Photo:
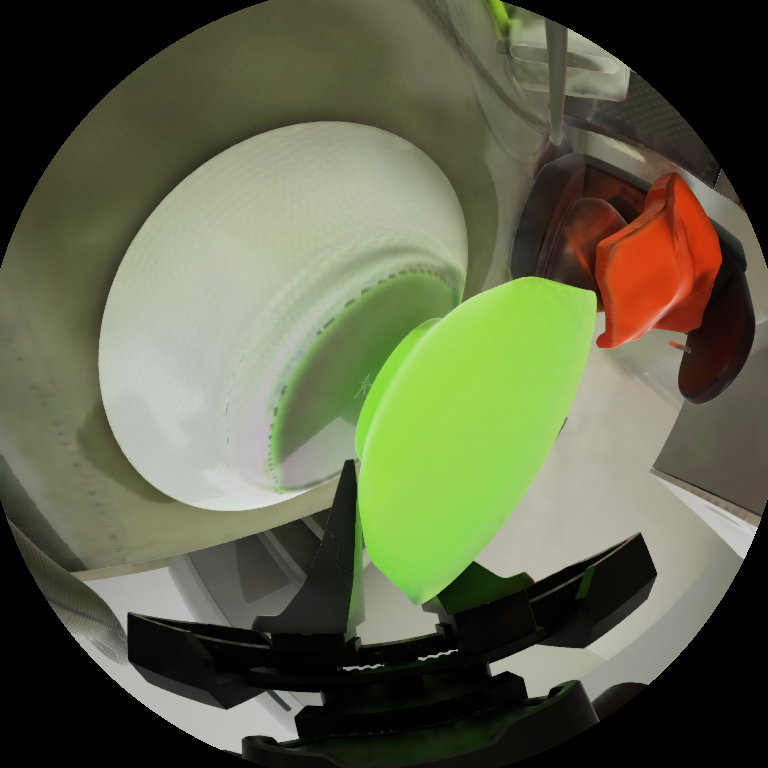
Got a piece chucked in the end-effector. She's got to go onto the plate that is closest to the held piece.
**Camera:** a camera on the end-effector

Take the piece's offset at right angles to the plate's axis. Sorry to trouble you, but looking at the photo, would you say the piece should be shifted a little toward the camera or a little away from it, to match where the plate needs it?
toward
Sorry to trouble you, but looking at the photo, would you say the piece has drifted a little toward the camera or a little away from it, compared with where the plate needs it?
away
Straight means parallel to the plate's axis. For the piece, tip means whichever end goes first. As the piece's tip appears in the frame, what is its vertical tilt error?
Tip tilted down
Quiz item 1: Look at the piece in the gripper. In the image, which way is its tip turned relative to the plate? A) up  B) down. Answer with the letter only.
B
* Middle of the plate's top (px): [369, 386]
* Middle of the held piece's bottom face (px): [410, 394]
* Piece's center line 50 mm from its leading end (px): [494, 442]
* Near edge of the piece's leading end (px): [380, 366]
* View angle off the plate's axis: 61°
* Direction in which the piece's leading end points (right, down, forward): [-0.78, -0.45, 0.44]
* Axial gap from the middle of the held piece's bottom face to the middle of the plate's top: 12.3 mm
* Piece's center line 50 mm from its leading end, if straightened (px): [486, 454]
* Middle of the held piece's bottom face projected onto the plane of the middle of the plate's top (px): [393, 381]
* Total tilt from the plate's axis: 8°
